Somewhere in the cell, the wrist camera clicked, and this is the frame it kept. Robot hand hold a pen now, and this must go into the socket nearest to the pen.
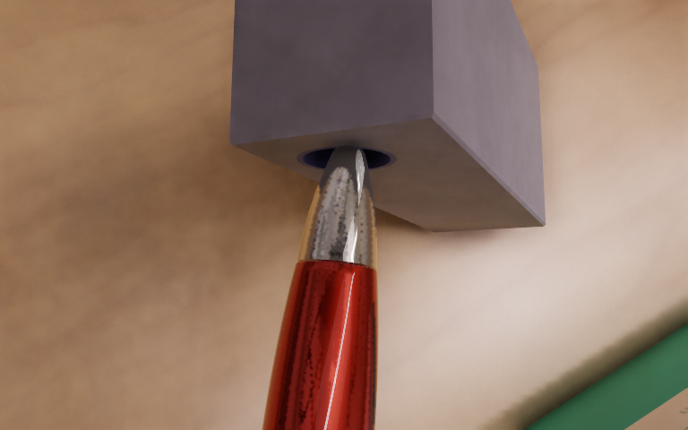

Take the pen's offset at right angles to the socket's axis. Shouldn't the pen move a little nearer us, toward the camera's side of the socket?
No
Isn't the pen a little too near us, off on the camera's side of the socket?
Yes
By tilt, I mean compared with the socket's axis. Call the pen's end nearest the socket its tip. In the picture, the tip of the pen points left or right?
right
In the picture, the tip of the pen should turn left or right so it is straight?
left
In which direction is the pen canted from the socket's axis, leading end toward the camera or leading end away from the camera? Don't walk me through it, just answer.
Away
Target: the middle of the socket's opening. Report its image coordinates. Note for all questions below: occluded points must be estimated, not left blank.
[346, 159]
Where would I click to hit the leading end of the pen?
[349, 149]
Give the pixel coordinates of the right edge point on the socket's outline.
[391, 160]
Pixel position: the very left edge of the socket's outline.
[302, 159]
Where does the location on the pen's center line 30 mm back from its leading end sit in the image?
[324, 392]
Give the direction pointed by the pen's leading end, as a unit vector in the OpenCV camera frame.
[0.10, -0.97, 0.20]
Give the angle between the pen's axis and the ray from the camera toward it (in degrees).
72°
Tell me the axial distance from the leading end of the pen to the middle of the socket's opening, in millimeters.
1 mm
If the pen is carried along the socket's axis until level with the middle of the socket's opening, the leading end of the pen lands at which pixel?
[349, 145]
